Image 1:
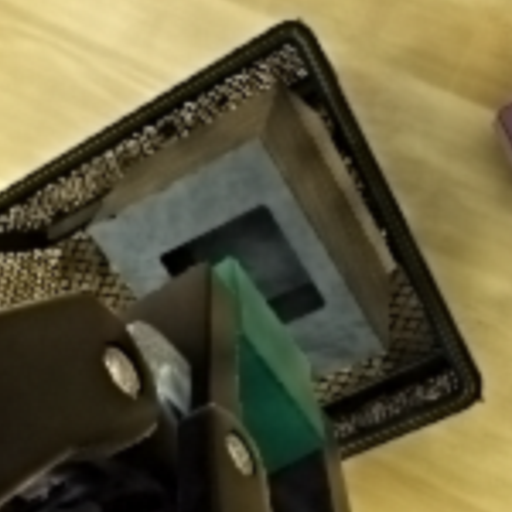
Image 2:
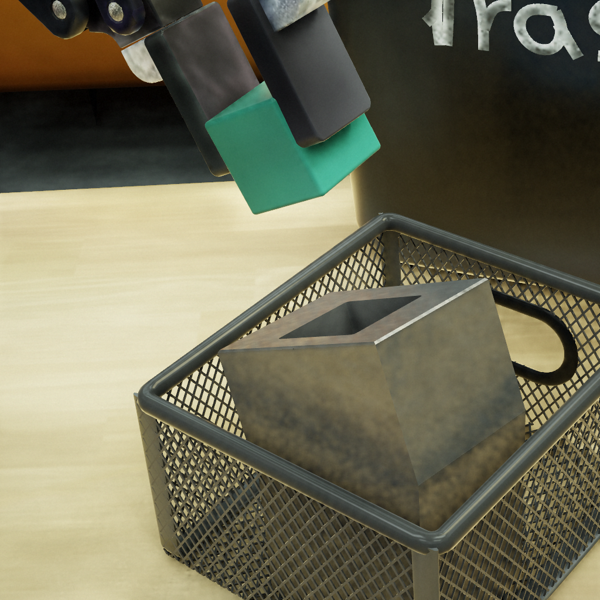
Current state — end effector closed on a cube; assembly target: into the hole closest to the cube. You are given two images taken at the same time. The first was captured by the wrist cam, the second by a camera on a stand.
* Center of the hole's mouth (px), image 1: (242, 281)
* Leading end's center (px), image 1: (210, 344)
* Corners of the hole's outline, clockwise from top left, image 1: (157, 256), (264, 202), (328, 306), (222, 350)
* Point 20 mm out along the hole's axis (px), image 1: (228, 331)
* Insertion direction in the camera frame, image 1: [0.18, -0.55, 0.81]
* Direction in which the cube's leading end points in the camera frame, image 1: [-0.03, -0.52, 0.85]
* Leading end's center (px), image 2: (317, 182)
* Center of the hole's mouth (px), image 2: (350, 317)
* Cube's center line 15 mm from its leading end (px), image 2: (288, 127)
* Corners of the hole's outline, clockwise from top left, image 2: (276, 339), (346, 301), (423, 295), (353, 334)
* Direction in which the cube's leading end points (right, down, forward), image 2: [0.47, 0.84, 0.27]
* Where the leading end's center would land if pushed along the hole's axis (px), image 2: (360, 320)
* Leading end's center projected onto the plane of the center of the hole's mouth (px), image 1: (240, 249)
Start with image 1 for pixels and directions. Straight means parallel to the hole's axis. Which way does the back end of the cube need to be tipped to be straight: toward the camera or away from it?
The back end needs to be tipped away from the camera.
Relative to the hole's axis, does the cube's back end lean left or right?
Right
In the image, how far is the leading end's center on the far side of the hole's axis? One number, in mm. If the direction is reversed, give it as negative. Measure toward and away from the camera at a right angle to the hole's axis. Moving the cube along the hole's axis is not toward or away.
-7.3
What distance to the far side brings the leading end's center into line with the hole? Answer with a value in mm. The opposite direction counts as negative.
+7.3
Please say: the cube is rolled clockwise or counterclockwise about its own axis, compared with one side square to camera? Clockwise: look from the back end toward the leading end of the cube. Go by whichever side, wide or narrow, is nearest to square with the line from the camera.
Counterclockwise
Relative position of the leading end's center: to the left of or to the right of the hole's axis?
Left
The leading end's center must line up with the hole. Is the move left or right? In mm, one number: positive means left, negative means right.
-2.4
